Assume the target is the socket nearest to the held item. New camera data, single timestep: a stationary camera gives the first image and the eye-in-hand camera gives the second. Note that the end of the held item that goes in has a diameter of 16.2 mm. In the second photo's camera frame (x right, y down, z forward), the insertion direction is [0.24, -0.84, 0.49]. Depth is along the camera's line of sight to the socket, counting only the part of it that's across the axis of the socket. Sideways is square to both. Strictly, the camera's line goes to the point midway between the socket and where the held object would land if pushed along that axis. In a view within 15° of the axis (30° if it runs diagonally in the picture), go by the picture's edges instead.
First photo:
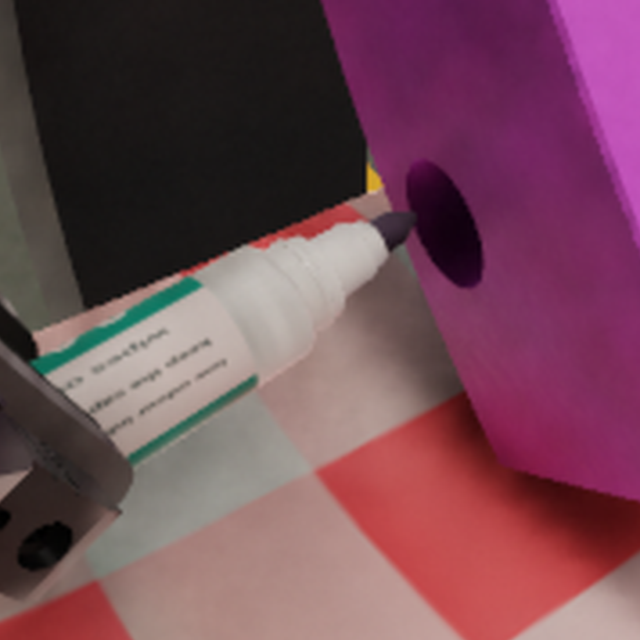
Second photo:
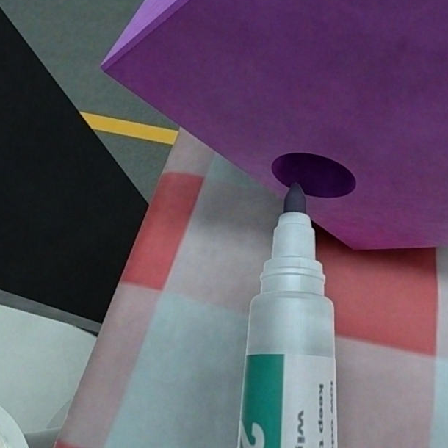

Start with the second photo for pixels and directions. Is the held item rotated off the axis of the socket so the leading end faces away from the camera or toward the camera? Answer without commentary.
Away

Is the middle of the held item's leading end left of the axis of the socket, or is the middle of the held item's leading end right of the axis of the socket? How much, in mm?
Left, 3 mm

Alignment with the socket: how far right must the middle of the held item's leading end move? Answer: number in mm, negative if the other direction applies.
+3

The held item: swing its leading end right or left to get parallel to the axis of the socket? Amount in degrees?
Right, 12°

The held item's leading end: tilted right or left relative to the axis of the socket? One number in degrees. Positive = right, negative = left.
-12
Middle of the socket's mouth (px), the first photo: (442, 225)
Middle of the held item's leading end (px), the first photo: (414, 215)
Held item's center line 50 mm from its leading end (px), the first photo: (131, 387)
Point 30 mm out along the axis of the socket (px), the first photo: (260, 298)
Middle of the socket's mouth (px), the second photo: (312, 177)
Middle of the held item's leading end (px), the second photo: (295, 183)
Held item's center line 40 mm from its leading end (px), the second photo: (289, 382)
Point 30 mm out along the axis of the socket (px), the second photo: (280, 307)
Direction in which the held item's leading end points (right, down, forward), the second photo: [0.03, -0.86, 0.51]
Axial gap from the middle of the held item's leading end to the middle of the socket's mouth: 3 mm
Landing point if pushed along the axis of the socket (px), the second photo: (298, 173)
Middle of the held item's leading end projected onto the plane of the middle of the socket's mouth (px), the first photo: (429, 209)

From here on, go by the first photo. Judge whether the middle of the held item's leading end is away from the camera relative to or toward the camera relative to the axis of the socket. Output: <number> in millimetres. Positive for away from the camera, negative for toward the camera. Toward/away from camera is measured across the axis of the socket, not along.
+2

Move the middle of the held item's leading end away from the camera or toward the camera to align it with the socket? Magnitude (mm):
Toward, 2 mm
